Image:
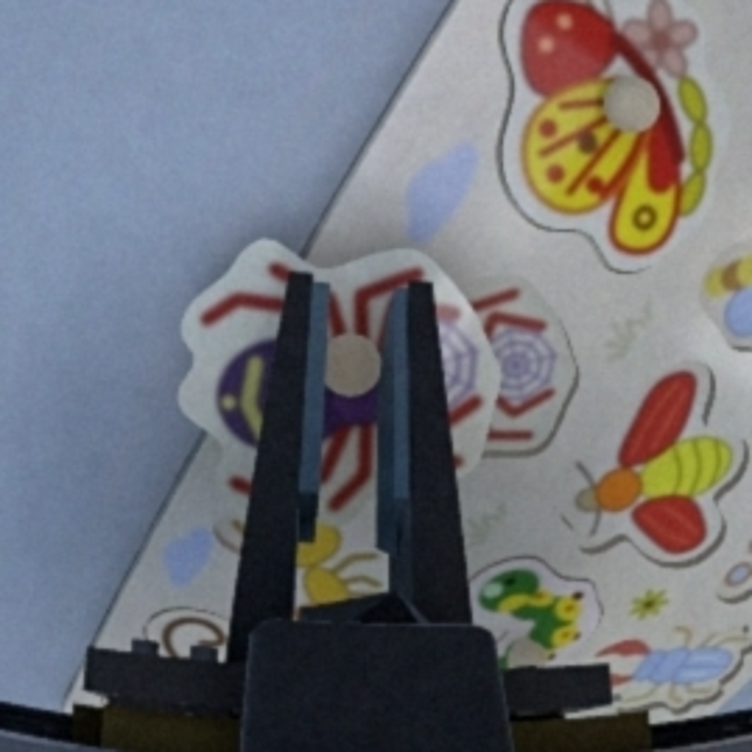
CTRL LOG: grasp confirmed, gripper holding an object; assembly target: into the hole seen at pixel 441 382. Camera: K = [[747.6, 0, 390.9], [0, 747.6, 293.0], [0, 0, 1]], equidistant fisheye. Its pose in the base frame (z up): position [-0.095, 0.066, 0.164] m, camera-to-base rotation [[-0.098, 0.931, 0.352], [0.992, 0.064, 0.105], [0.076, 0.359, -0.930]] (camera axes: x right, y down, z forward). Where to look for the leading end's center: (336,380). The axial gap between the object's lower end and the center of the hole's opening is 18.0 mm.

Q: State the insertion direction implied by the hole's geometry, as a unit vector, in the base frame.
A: [0.00, 0.00, -1.00]

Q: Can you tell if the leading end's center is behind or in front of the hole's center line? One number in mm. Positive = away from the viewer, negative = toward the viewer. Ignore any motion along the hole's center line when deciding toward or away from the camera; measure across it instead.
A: -14

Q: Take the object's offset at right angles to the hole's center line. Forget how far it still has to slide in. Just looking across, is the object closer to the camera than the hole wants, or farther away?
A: closer

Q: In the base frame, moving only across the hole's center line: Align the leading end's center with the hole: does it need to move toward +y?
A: yes

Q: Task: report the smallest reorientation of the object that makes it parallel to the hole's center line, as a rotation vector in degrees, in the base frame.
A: [-1, 23, 0]
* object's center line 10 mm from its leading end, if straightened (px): (337,404)

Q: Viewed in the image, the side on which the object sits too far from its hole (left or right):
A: Left

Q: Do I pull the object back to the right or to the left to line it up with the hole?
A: right
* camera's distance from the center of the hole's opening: 17.9 cm
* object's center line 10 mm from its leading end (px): (338,385)
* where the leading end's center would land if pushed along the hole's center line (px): (336,344)
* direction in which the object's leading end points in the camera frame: [-0.10, 0.03, 0.99]

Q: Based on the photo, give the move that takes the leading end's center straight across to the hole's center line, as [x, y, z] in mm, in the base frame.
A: [8.4, 25.7, 0.0]

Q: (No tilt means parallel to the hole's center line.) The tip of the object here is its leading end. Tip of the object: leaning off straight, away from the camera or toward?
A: Away

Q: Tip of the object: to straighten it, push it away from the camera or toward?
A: Toward
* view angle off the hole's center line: 29°

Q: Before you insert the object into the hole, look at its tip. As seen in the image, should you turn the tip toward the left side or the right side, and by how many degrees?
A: The right side, 5 degrees

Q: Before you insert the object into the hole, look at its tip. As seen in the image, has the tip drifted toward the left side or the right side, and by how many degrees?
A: The left side, 5 degrees
